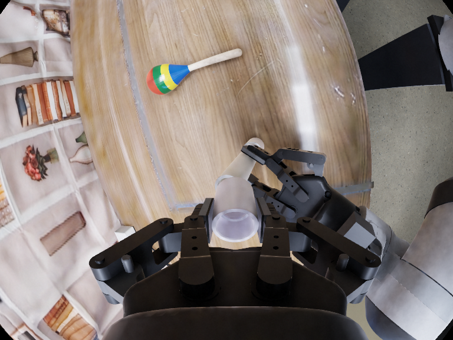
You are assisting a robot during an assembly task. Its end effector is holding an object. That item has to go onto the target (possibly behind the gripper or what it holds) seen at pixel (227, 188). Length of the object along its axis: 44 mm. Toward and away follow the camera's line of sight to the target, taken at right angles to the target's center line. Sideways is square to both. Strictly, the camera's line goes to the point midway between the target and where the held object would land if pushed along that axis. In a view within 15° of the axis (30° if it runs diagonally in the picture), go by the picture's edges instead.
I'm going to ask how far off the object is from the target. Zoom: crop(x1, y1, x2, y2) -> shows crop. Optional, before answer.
crop(170, 150, 270, 250)
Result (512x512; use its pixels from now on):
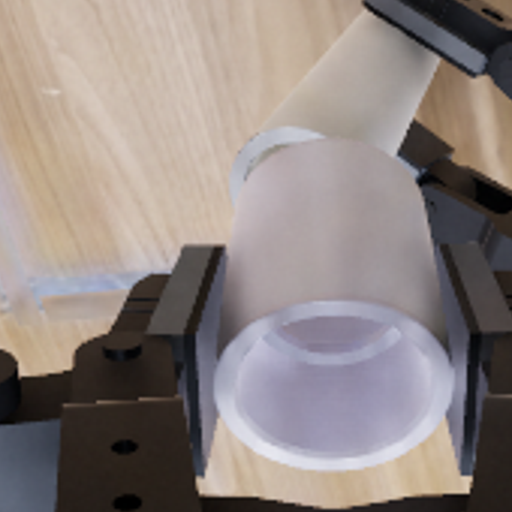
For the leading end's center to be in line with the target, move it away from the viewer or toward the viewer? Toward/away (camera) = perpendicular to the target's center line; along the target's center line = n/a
Away
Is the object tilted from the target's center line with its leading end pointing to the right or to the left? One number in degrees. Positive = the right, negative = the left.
-16.4
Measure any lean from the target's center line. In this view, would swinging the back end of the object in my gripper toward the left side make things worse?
No
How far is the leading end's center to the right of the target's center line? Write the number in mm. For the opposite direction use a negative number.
8
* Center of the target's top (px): (295, 195)
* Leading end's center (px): (329, 220)
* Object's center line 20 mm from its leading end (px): (331, 289)
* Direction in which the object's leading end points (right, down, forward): [0.02, -0.45, 0.89]
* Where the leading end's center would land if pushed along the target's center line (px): (341, 198)
